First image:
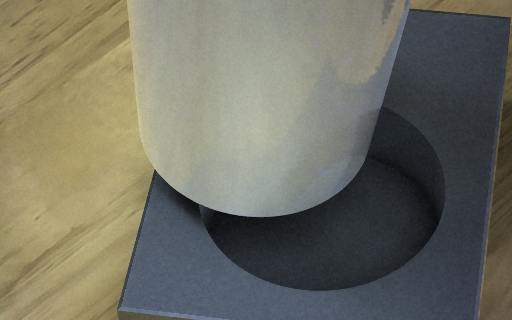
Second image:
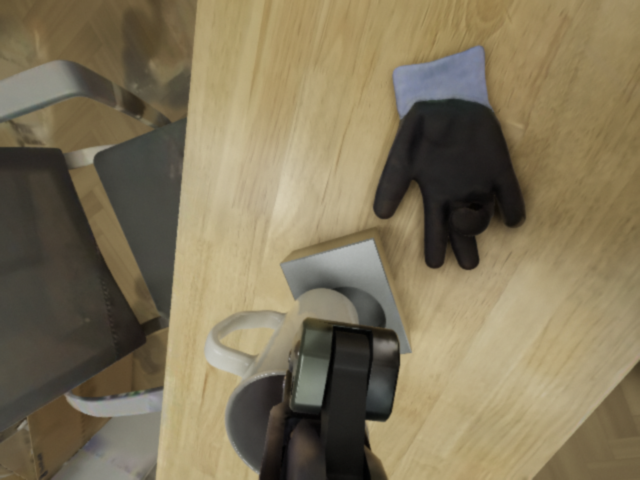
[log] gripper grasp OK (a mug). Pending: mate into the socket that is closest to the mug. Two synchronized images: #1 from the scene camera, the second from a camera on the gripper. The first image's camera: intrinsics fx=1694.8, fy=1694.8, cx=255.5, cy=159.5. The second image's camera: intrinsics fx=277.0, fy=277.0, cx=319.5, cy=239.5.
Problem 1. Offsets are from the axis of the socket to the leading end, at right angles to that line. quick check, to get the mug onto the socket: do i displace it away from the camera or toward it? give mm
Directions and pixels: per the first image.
toward the camera, 15 mm
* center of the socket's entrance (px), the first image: (321, 188)
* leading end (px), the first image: (254, 128)
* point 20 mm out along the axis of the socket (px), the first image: (319, 145)
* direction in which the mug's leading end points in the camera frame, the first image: [-0.06, 0.62, 0.78]
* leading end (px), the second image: (324, 319)
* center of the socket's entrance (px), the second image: (349, 318)
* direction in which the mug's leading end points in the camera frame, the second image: [0.15, -0.24, 0.96]
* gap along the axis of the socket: 11 mm
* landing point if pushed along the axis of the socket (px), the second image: (326, 313)
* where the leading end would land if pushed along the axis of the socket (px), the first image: (256, 151)

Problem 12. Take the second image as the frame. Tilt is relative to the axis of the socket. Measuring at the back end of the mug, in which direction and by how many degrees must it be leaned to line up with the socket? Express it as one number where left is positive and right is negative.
+5°

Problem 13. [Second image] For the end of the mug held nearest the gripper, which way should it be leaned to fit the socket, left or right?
left
